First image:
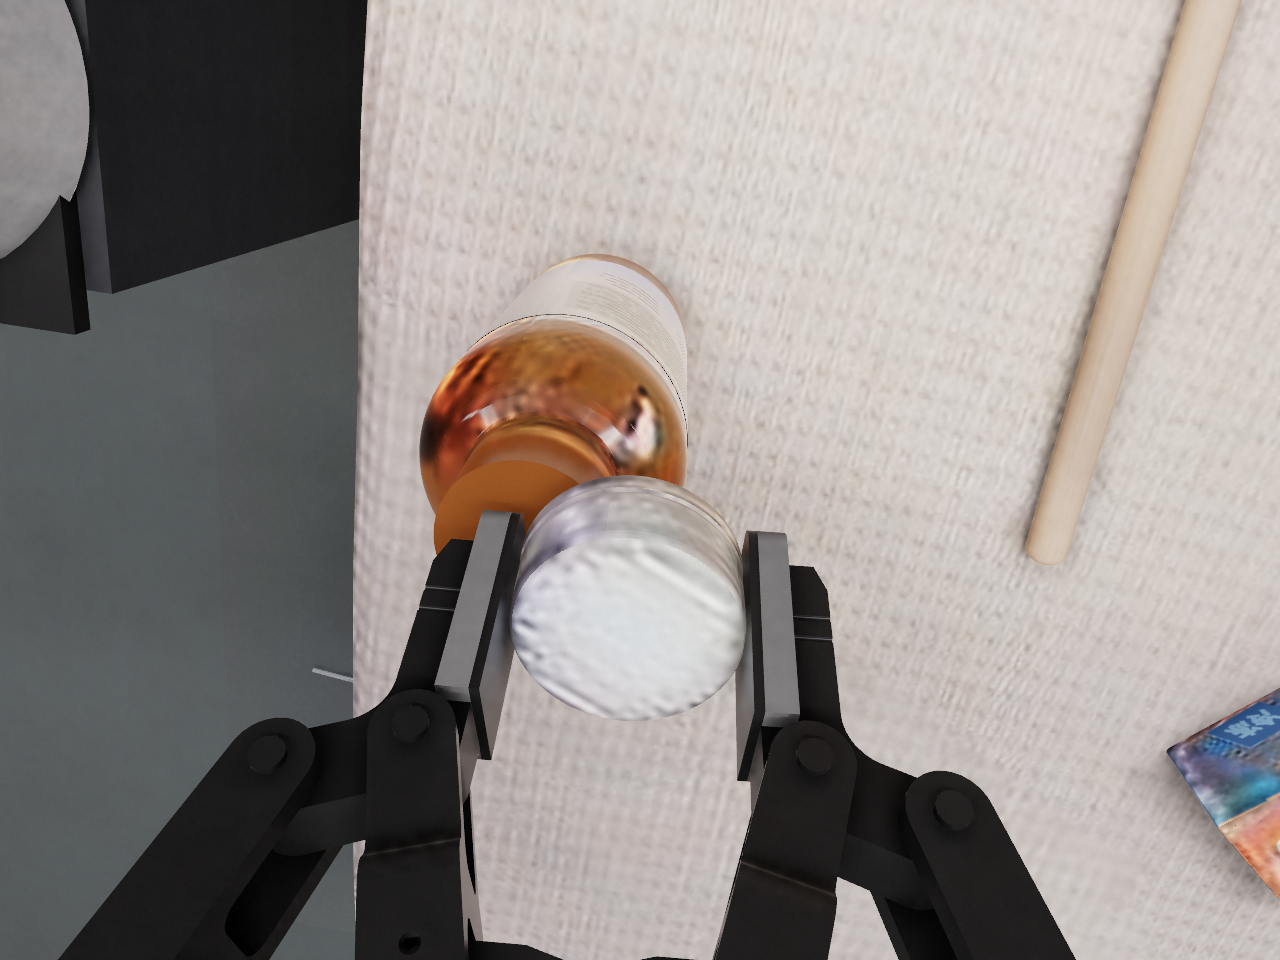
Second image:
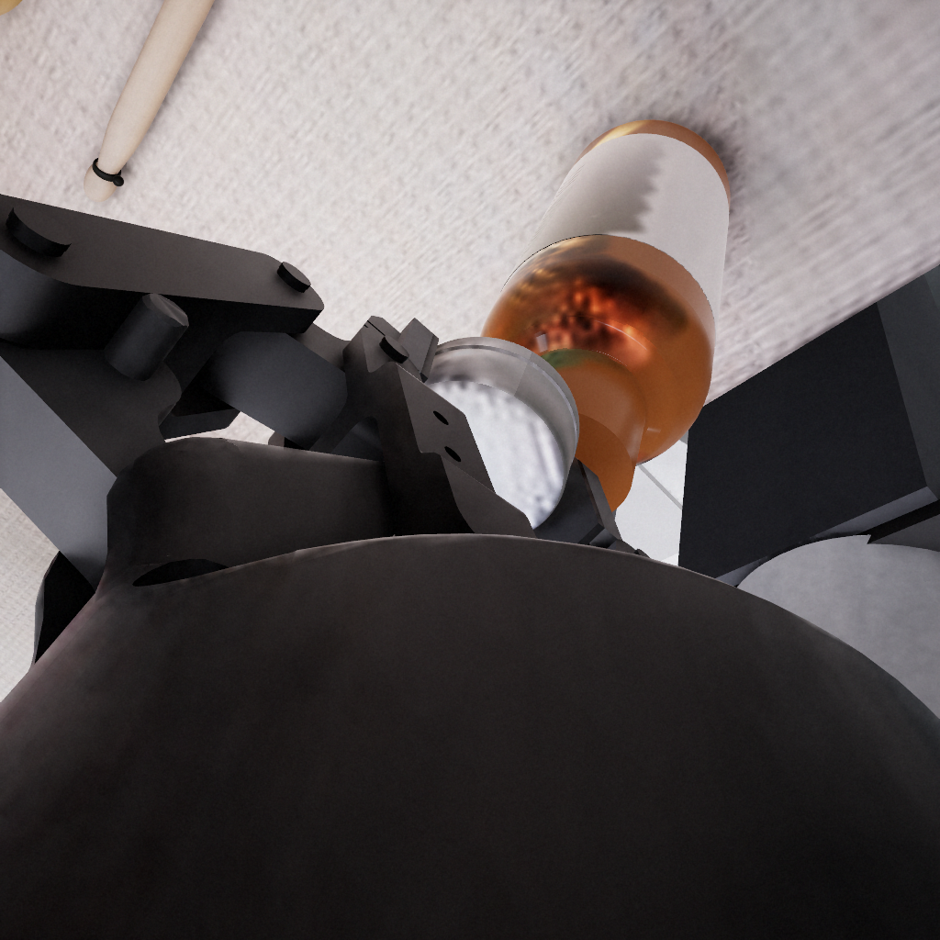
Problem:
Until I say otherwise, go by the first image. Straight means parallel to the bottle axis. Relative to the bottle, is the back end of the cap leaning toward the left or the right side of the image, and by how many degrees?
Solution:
Toward the right side, 3 degrees
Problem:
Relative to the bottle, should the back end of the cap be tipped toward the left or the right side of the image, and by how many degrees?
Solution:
Toward the left side, 3 degrees
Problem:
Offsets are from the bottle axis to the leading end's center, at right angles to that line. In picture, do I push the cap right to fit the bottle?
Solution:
No
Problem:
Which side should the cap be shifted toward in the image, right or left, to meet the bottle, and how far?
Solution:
Left, 21.1 mm
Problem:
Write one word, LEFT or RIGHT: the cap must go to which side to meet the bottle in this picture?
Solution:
LEFT
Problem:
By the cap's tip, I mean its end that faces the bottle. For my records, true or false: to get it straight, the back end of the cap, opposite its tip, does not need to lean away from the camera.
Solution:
True
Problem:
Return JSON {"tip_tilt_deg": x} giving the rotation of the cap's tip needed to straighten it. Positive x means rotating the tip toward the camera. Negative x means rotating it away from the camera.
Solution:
{"tip_tilt_deg": -7}
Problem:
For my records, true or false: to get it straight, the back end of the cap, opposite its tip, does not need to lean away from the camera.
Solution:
True
